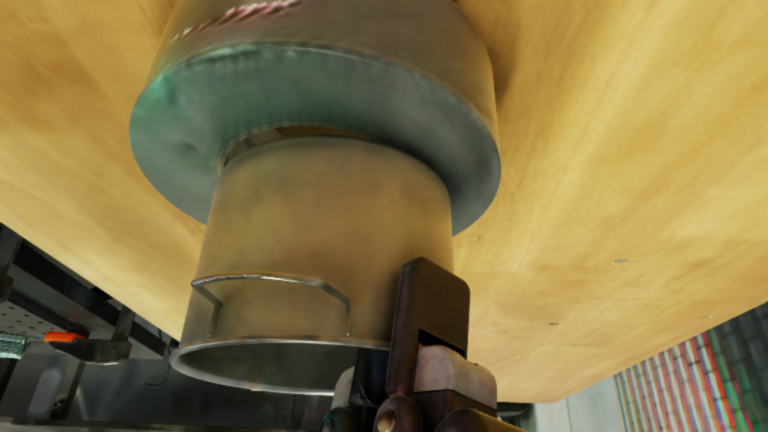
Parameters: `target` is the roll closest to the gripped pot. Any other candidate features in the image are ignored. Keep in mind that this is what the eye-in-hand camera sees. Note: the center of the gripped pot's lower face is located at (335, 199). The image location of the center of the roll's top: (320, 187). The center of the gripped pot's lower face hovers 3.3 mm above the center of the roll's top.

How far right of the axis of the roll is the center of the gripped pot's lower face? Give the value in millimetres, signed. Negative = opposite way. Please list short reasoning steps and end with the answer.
Leading end at (335, 199), roll at (320, 187)
Gap along the axis ≈ 3.3 mm
Pushed straight on, it lands at (336, 192)
Its miss has a component of 16.3 px right
Scale that way ≈ 2.51 px/mm
Offset = 16.3 / 2.51 = 6.5 mm
Answer: 6.5
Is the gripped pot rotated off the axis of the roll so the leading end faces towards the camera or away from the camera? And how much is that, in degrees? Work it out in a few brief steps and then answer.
Leading end at (335, 199)
50 mm back along its center line: (326, 322)
If it were straight, that would be at (322, 321)
The difference has a component of 0.7 px away from the camera
At about 0.82 px/mm, that's 0.7 / 0.82 = 0.9 mm
Its back end leans asin(0.9 / 50) = 1° that way, so its leading end points towards the camera
Answer: Towards, 1°
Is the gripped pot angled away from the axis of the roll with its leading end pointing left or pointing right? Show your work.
Leading end at (335, 199)
50 mm back along its center line: (326, 322)
If it were straight, that would be at (322, 321)
The difference has a component of 4.2 px right
At about 2.86 px/mm, that's 4.2 / 2.86 = 1.5 mm
Its back end leans asin(1.5 / 50) = 2° that way, so its leading end points left
Answer: Left
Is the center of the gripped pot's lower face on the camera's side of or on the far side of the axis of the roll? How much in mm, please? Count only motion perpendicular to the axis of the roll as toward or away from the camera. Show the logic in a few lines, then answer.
Leading end at (335, 199), roll at (320, 187)
Gap along the axis ≈ 3.3 mm
Pushed straight on, it lands at (336, 192)
Its miss has a component of 3.1 px away from the camera
Scale that way ≈ 1.31 px/mm
Offset = 3.1 / 1.31 = 2.4 mm
Answer: Far side, 2.4 mm
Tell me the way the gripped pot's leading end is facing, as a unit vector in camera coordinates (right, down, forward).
[0.02, -0.88, 0.47]
